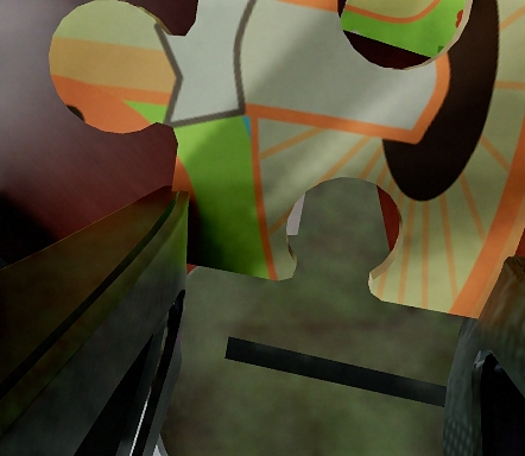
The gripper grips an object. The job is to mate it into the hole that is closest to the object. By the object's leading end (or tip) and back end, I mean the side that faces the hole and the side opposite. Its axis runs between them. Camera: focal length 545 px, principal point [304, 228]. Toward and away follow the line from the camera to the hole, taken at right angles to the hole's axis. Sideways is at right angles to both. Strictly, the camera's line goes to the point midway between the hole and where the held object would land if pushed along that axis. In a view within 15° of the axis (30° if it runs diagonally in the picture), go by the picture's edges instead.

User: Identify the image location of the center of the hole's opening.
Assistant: [349, 374]
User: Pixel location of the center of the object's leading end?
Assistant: [329, 286]
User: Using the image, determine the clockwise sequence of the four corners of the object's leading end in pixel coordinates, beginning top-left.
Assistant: [166, 250], [483, 311], [489, 321], [162, 258]
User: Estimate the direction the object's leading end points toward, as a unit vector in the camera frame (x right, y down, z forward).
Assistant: [-0.21, 0.92, 0.32]
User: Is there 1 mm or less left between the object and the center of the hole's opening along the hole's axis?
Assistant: no
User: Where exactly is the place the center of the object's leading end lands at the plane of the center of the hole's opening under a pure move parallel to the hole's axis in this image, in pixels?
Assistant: [269, 396]
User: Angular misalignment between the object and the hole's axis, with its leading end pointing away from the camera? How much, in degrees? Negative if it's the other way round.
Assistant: -18
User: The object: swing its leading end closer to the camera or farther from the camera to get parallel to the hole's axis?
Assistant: farther
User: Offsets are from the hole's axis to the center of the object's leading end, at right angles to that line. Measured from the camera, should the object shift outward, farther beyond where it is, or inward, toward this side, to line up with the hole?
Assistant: Outward
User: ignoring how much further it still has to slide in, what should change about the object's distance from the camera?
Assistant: make it farther
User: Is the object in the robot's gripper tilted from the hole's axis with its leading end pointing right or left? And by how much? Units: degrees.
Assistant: right, 15°
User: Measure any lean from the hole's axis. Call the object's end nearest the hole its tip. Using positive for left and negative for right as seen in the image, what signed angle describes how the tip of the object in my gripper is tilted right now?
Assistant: -15°
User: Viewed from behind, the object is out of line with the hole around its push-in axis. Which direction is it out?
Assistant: Clockwise
